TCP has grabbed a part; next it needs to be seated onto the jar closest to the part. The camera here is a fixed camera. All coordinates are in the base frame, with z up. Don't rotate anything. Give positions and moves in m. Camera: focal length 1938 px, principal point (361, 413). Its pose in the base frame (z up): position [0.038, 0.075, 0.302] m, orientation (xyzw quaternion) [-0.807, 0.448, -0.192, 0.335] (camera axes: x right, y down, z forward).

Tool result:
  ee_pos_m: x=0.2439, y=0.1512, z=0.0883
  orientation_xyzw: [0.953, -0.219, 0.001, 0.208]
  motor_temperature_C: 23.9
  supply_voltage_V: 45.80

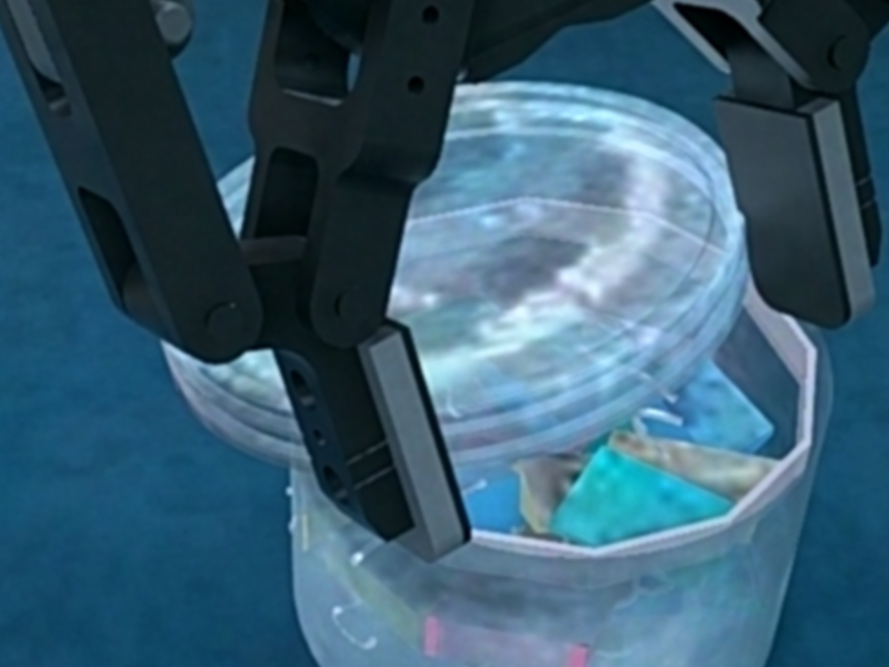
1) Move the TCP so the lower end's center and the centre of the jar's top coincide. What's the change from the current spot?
x=0.0106, y=-0.0165, z=-0.0164
